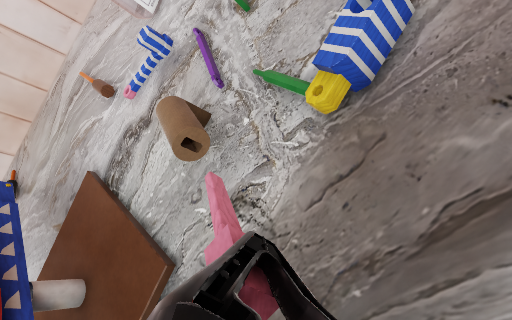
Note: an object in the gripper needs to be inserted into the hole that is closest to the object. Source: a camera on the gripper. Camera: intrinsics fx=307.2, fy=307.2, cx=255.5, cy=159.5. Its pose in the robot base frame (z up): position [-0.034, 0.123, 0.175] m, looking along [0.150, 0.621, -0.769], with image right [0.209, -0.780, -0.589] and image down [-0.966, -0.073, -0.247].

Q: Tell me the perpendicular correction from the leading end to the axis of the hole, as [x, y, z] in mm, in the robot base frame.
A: [3.0, -0.2, 6.6]
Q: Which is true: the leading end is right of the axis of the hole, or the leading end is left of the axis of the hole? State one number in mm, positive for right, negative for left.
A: 1.2
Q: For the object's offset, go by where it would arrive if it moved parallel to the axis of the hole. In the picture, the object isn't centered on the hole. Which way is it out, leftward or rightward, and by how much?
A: Rightward, 1.2 mm
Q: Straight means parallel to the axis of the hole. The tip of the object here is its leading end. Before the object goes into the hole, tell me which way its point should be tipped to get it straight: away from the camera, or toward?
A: Toward
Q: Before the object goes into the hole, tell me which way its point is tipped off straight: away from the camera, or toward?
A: Away
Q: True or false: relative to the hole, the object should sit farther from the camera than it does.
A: False
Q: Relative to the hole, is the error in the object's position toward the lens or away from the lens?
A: Away from the lens
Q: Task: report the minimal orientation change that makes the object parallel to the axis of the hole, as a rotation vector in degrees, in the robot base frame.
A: [10, -6, 1]
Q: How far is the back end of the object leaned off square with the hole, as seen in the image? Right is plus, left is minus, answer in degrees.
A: -7°
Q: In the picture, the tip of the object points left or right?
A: right
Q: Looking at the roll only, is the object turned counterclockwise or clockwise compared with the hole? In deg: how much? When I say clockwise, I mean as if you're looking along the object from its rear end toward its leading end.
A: 5 degrees clockwise
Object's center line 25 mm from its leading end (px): (219, 200)
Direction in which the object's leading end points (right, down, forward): [-0.26, -0.43, 0.86]
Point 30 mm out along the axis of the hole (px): (205, 168)
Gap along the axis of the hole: 31.9 mm
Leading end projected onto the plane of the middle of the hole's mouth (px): (197, 152)
